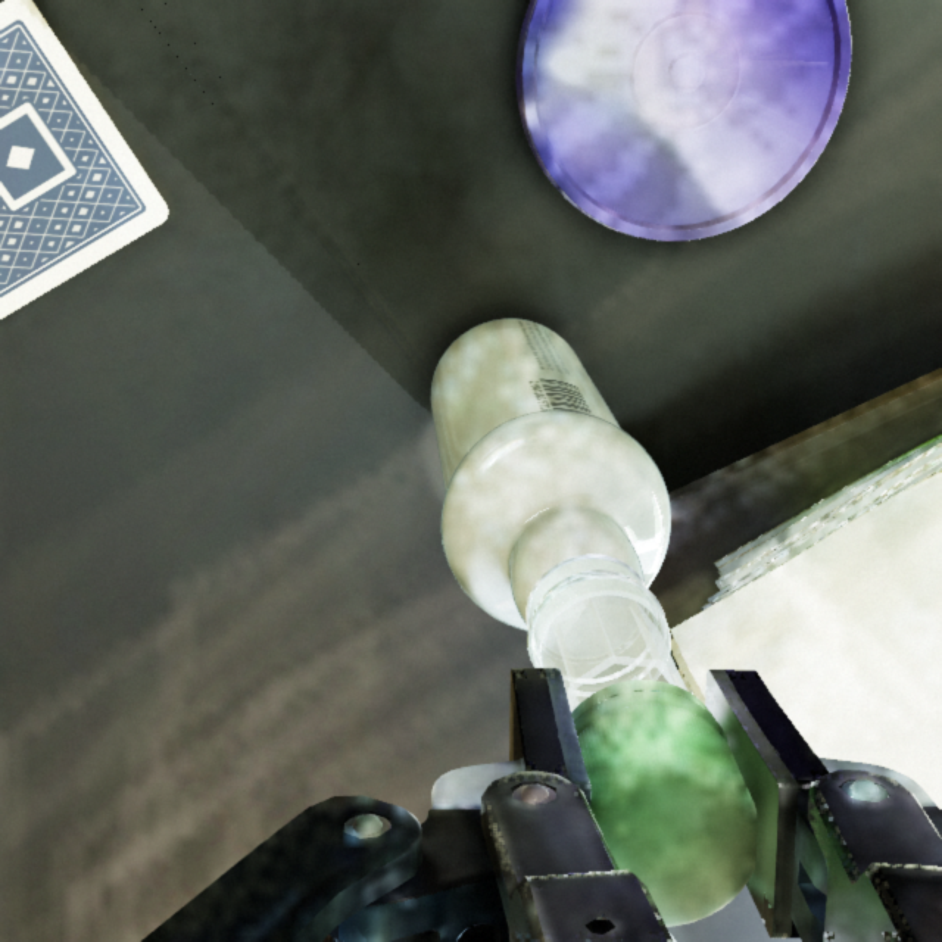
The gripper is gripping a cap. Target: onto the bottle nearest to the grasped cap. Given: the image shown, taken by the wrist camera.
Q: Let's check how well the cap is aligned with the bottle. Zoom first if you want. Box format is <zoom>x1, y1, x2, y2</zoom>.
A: <zoom>460, 542, 860, 942</zoom>
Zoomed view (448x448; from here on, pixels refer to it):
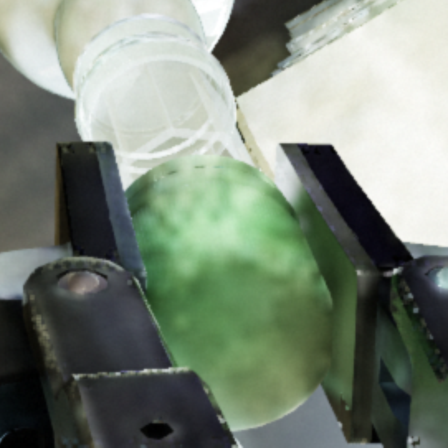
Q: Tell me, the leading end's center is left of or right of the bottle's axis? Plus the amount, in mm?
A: Left, 0.3 mm
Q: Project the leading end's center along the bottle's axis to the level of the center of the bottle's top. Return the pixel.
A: (181, 190)
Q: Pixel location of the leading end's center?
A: (199, 238)
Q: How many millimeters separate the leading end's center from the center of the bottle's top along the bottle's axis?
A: 10.9 mm
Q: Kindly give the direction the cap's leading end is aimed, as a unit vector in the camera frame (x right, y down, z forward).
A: [-0.02, -0.30, 0.95]
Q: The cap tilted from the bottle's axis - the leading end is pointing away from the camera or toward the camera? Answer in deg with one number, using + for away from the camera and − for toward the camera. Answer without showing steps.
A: 6
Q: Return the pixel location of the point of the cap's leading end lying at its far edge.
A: (227, 314)
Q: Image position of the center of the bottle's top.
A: (183, 188)
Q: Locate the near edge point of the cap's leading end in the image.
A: (170, 158)
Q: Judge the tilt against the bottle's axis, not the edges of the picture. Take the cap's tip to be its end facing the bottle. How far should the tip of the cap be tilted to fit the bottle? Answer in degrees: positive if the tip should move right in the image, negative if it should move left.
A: -2°
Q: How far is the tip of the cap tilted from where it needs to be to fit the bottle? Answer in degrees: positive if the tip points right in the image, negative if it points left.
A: +2°
